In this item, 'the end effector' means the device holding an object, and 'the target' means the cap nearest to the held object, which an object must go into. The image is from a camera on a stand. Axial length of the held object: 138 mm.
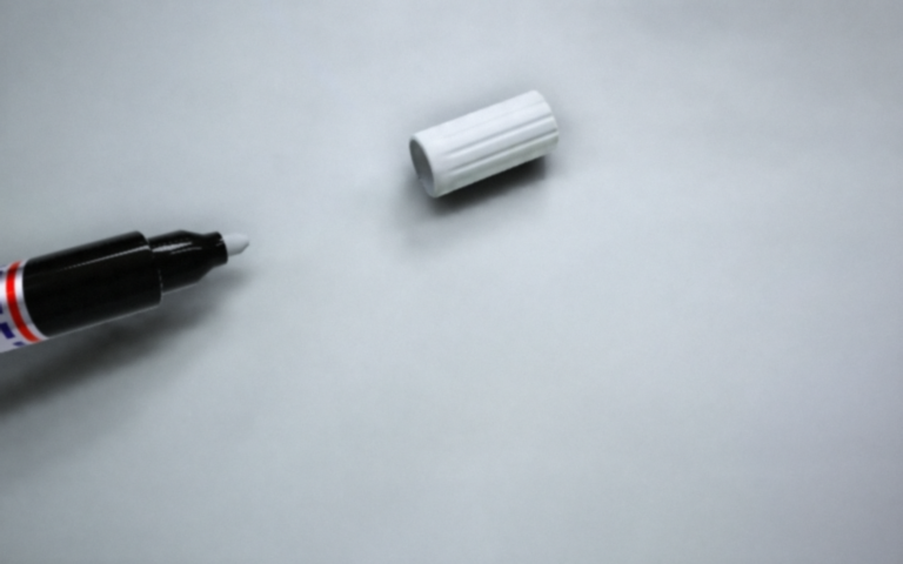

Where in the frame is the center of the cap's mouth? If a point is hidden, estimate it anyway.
(422, 166)
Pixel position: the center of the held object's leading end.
(249, 239)
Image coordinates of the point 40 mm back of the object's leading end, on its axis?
(51, 295)
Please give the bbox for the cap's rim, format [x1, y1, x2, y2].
[410, 139, 434, 193]
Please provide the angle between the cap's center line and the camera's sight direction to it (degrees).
75.3°
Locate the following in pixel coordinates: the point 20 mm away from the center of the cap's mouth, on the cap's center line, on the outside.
(330, 201)
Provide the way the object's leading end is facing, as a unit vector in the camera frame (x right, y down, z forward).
[0.87, -0.27, 0.41]
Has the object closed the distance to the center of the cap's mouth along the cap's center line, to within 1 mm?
no
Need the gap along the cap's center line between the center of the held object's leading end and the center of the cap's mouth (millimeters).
38 mm
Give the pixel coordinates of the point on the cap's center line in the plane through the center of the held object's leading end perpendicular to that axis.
(244, 234)
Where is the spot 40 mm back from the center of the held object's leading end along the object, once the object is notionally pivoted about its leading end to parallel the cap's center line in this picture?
(52, 315)
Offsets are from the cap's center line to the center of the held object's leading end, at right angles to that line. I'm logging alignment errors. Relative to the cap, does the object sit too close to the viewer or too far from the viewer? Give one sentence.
It sits too close to the viewer.
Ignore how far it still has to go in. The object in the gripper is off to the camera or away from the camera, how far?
To the camera, 3 mm.
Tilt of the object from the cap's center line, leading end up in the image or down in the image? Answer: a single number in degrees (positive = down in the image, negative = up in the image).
5.0
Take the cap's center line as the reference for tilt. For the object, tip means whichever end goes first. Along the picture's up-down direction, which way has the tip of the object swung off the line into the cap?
Downward
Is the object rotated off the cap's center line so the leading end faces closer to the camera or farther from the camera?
farther
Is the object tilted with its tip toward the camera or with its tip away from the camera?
It's tilted 10.1° with its tip away from the camera.
